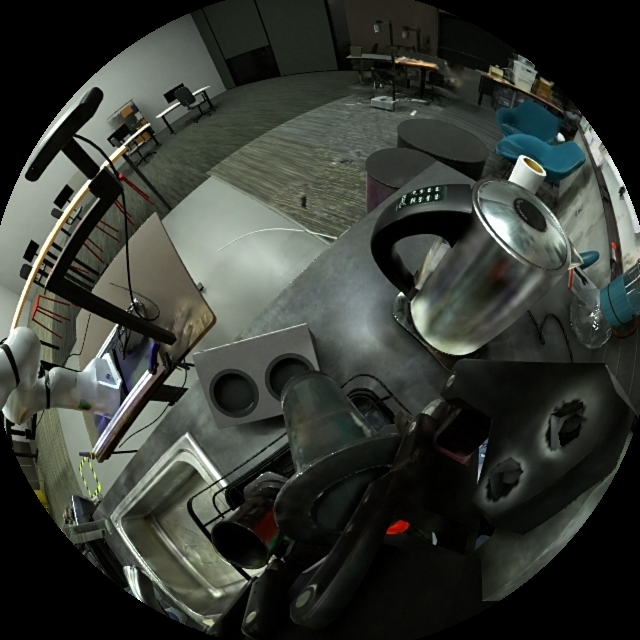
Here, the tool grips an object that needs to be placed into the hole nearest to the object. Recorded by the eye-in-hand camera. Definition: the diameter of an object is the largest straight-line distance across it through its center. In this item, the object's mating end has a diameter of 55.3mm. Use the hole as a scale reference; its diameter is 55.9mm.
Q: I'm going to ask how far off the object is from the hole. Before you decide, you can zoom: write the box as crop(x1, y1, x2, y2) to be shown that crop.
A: crop(210, 310, 420, 520)
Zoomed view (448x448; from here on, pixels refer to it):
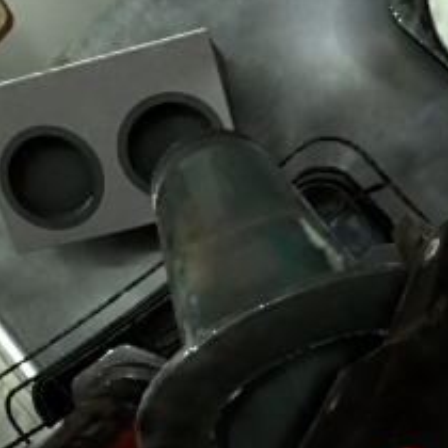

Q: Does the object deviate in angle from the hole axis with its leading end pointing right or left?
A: left

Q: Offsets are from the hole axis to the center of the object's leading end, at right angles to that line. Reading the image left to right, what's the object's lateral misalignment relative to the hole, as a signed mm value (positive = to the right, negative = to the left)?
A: +13 mm

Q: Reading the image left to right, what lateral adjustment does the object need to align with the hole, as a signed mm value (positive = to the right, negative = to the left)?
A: -13 mm

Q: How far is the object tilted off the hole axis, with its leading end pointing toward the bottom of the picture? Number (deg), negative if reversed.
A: -6.6

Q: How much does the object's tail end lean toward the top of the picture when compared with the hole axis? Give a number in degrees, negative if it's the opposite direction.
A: -6.6

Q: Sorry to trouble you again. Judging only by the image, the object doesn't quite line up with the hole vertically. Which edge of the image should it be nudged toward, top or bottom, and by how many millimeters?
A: Bottom, 5 mm

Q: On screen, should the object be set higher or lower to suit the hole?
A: lower

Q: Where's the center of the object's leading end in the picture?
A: (215, 188)

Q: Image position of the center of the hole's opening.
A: (172, 147)

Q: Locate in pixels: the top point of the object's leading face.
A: (216, 127)

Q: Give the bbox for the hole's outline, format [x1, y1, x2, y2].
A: [126, 102, 218, 191]

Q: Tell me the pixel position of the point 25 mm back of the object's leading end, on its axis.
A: (228, 216)

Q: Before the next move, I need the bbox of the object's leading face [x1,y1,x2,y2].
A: [150, 127, 276, 243]

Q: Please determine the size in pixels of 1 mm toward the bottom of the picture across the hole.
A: 1.6

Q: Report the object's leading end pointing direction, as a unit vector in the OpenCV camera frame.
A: [-0.23, -0.12, 0.97]

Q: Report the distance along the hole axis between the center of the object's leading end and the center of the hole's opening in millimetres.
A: Hard to tell from this far: roughly 64 to 94 mm. A closer look would help.

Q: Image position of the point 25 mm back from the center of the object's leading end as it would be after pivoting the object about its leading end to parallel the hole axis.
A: (224, 210)

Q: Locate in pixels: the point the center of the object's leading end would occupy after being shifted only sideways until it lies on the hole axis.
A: (183, 200)

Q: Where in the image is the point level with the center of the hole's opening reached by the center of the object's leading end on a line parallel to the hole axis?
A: (195, 139)
